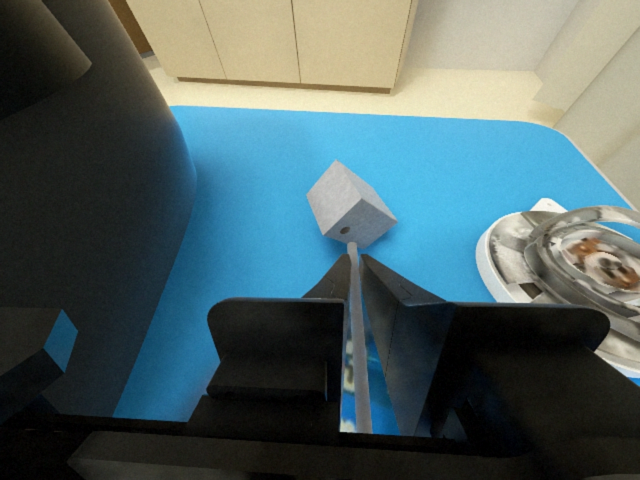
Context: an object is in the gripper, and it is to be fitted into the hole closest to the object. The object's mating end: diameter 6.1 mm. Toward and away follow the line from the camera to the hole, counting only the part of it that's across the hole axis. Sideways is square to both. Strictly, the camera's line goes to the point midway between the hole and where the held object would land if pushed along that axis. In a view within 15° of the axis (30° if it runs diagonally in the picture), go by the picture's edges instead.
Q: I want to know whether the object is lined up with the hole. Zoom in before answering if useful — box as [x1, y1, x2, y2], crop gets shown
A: [300, 200, 400, 300]
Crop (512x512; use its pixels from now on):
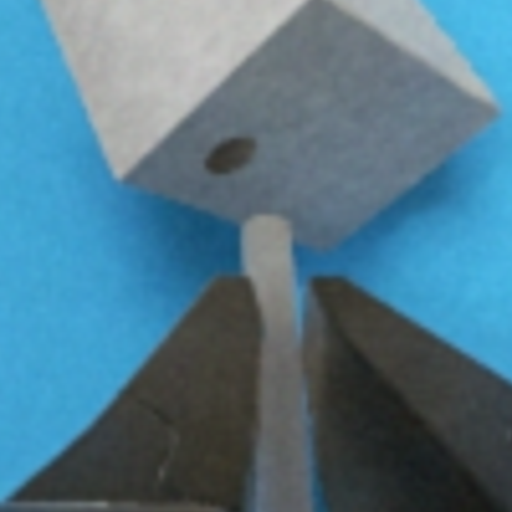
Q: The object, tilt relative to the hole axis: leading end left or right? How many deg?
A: 19 deg right
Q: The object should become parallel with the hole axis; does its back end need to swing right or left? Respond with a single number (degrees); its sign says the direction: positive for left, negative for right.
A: -19
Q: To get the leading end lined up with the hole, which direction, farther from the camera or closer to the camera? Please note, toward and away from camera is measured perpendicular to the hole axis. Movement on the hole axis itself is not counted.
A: Closer
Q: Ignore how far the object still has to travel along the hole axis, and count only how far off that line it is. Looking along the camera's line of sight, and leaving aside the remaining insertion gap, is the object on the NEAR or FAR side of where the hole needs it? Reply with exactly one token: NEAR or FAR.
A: FAR
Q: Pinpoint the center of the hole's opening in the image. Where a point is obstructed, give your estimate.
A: [231, 155]
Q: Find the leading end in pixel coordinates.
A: [265, 226]
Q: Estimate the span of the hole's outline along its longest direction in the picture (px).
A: 57
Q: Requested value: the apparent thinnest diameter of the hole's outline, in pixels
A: 32
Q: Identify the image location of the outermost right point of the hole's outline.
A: [256, 142]
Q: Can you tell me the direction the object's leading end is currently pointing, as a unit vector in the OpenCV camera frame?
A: [0.03, -0.82, 0.57]
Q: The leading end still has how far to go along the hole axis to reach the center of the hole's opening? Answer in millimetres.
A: 8.9 mm
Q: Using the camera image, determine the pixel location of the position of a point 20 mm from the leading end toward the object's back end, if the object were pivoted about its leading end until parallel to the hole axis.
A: [335, 362]
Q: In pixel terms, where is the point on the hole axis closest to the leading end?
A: [259, 209]
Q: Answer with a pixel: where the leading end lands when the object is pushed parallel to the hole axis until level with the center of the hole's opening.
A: [238, 173]
